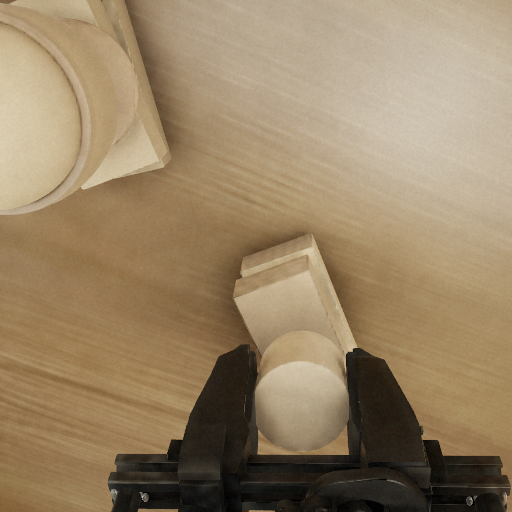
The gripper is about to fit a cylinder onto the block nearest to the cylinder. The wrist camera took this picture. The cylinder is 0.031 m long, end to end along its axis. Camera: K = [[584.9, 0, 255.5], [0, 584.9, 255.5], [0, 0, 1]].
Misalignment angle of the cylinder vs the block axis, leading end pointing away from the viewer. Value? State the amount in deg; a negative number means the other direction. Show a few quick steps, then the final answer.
Leading end at (302, 369)
30 mm back along its center line: (301, 405)
If it were straight, that would be at (303, 426)
The difference has a component of 19.6 px toward the viewer
At about 2.77 px/mm, that's 19.6 / 2.77 = 7.1 mm
Its back end leans asin(7.1 / 30) = 14° that way, so its leading end points away from the viewer
=> +14
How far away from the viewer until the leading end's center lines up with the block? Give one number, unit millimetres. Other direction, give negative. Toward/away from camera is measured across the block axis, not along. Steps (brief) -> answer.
Leading end at (302, 369), block at (300, 351)
Gap along the axis ≈ 16.5 mm
Pushed straight on, it lands at (301, 344)
Its miss has a component of 7.0 px toward the viewer
Scale that way ≈ 2.33 px/mm
Offset = 7.0 / 2.33 = 3.0 mm
=> +3.0
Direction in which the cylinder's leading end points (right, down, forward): [0.08, -0.16, 0.98]
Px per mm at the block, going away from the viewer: 2.3
